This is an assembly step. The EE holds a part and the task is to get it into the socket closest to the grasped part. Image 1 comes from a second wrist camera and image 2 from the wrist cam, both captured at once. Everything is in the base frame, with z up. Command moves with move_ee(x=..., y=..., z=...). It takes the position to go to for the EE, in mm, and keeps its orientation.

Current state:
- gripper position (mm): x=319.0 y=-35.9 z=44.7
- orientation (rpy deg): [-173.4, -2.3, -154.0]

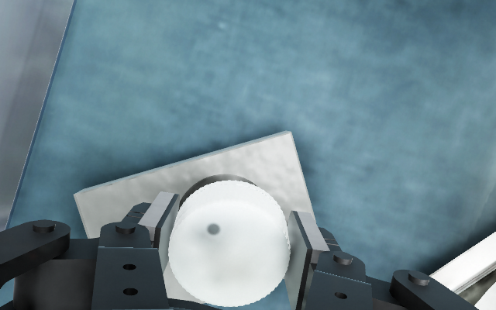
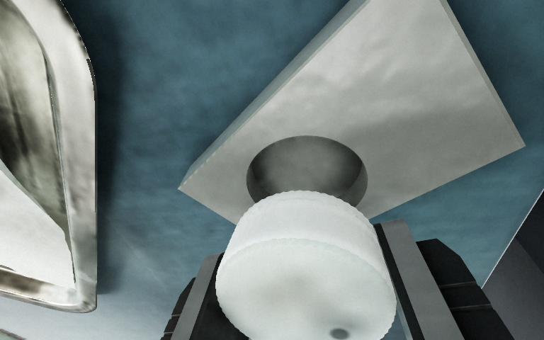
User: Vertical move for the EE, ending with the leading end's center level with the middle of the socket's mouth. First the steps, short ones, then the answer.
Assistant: Now at x=319.0 y=-35.9 z=44.7
Move by x=0.0 y=0.0 z=-23.3
x: 319.0 + 0.0 = 319.0
y: -35.9 + 0.0 = -35.9
z: 44.7 - 23.3 = 21.4
Answer: move_ee(x=319.0, y=-35.9, z=21.4)
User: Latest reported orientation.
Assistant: [-173.4, -2.3, -154.0]
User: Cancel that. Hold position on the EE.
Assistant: move_ee(x=319.0, y=-35.9, z=44.7)
